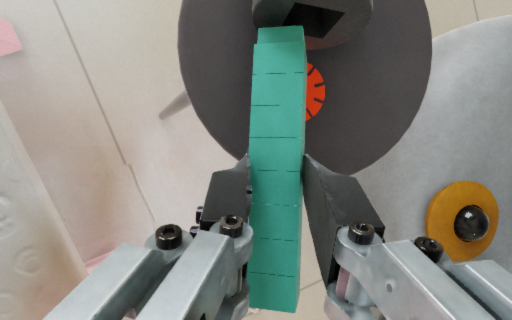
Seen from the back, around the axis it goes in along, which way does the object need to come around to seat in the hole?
Clockwise
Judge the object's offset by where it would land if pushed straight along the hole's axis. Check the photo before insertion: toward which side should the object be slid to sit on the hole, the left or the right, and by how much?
The right, 11.4 mm
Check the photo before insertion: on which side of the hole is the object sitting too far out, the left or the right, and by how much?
The left, 11.4 mm
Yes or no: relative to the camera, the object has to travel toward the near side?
Yes
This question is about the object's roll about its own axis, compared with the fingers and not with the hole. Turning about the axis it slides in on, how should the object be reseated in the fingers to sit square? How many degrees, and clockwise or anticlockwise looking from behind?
13.5 degrees clockwise
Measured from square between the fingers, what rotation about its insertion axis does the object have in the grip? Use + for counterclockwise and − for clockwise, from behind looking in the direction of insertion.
13.5°
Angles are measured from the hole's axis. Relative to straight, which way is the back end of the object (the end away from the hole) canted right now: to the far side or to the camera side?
Far side
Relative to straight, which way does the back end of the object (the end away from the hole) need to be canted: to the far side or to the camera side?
Camera side
